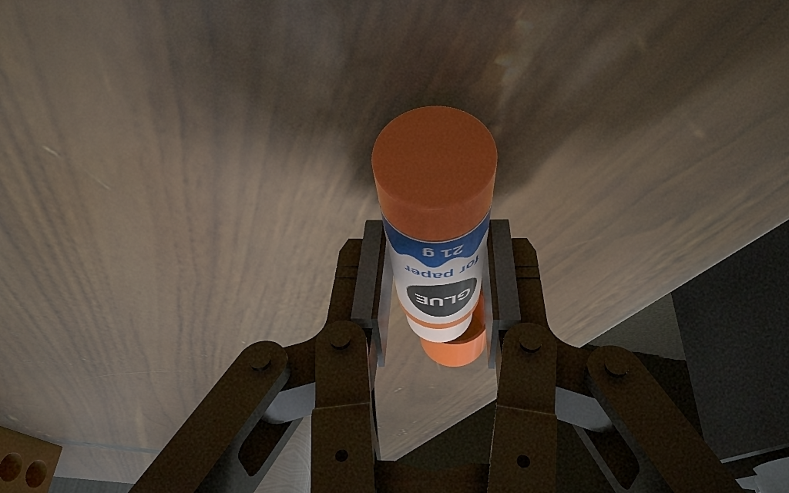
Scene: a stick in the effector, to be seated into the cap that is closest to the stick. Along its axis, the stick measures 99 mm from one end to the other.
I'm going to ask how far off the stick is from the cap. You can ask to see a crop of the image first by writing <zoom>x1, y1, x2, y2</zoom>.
<zoom>310, 150, 590, 430</zoom>
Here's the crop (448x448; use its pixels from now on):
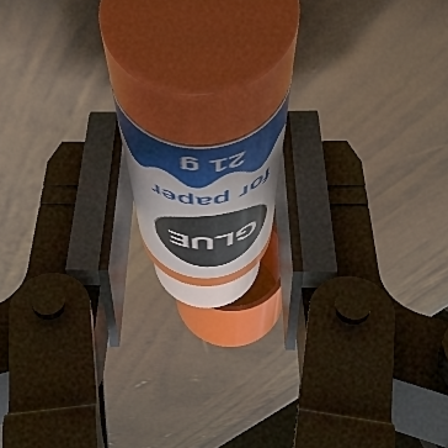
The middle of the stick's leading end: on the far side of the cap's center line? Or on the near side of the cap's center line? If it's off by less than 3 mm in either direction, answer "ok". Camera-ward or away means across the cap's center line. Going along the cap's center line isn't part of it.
ok
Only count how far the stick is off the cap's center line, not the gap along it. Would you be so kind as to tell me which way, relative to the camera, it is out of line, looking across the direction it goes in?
Toward the camera
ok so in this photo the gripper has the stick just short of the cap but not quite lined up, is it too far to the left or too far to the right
too far to the left
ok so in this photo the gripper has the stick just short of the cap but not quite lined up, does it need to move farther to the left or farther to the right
farther to the right
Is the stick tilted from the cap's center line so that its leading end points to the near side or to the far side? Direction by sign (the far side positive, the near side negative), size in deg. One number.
5.0
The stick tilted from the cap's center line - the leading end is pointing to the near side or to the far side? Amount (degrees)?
Far side, 5.0 degrees
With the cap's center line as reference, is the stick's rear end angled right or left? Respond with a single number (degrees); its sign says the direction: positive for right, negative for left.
0.0
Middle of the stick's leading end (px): (206, 256)
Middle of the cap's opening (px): (230, 256)
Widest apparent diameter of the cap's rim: 107 px
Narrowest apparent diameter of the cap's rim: 95 px
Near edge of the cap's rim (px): (230, 306)
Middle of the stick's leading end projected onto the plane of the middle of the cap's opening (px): (206, 264)
